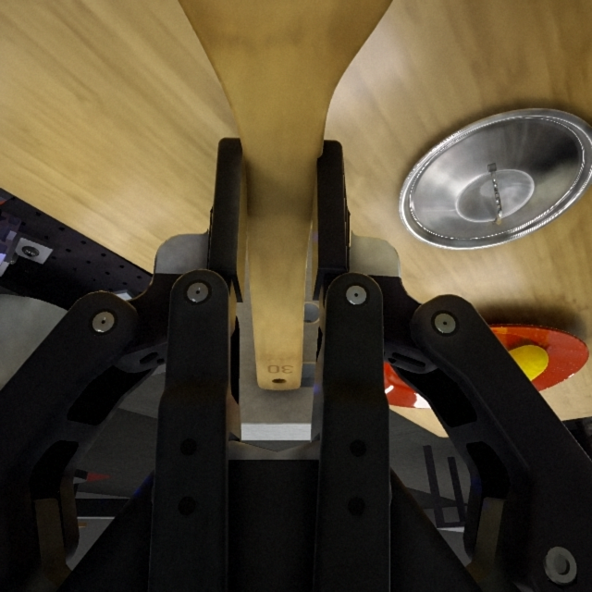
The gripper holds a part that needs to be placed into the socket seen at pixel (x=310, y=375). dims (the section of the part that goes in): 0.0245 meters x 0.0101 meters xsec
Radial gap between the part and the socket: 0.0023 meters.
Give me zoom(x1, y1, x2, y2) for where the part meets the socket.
zoom(170, 280, 380, 490)
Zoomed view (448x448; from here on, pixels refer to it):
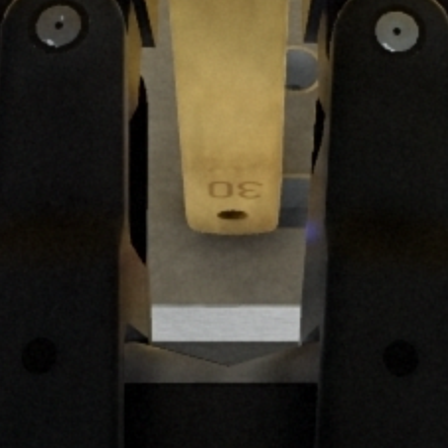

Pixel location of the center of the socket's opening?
(298, 202)

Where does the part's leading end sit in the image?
(233, 220)

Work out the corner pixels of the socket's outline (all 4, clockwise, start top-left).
(247, 178), (349, 178), (352, 228), (246, 227)

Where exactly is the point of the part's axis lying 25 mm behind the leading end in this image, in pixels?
(232, 184)

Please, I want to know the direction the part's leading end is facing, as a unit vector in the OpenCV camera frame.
[-0.03, 0.54, 0.84]

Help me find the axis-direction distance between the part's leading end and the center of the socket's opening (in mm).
0.7 mm

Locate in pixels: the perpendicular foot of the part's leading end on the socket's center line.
(299, 201)

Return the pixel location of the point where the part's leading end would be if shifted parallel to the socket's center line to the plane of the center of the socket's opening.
(233, 221)

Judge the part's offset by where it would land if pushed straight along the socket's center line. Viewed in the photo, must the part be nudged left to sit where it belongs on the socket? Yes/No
No

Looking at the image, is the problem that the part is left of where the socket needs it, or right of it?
It's left of it.

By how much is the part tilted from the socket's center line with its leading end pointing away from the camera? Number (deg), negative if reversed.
-0.8

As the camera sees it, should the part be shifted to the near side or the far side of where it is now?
the far side

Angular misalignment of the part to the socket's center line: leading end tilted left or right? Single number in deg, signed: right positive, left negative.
-0.3
